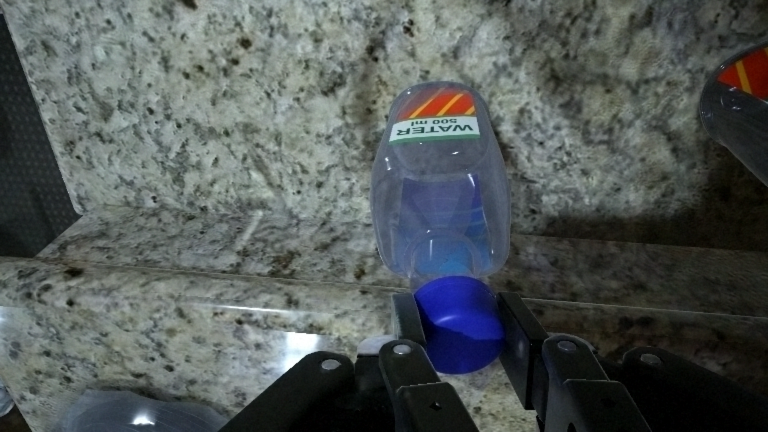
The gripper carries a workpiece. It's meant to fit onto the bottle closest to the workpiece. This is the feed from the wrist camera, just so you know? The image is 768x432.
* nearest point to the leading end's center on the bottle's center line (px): [442, 313]
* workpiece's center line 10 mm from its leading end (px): [456, 329]
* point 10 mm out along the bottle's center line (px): [442, 303]
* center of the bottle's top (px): [442, 286]
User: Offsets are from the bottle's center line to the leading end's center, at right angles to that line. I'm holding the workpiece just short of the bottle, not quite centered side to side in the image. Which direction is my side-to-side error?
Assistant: Rightward.
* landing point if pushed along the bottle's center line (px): [451, 280]
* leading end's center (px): [451, 307]
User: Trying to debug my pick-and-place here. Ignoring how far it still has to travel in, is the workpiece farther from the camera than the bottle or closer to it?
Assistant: Closer
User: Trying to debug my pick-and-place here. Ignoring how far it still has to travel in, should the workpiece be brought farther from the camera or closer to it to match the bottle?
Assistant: Farther
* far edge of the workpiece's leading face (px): [452, 338]
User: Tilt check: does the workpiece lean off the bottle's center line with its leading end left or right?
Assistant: left
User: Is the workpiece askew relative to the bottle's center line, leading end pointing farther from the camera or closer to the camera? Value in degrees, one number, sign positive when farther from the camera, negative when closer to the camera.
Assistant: -3
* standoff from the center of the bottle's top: 15 mm
